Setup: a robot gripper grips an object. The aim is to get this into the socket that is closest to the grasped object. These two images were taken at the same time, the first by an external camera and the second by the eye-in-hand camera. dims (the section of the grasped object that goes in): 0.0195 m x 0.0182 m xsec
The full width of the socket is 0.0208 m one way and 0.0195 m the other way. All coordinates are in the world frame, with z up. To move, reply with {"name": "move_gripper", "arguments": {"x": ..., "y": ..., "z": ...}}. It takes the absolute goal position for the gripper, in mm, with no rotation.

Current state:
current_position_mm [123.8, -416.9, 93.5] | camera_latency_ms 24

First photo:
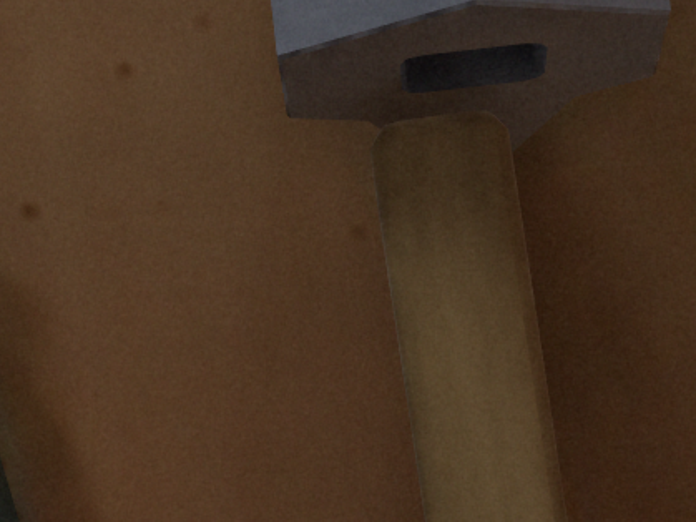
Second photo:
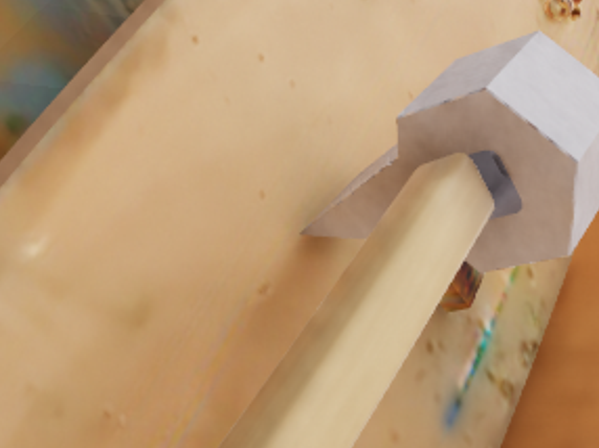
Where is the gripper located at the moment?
[123.8, -416.9, 93.5]
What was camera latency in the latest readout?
24 ms
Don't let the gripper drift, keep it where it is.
{"name": "move_gripper", "arguments": {"x": 123.8, "y": -416.9, "z": 93.5}}
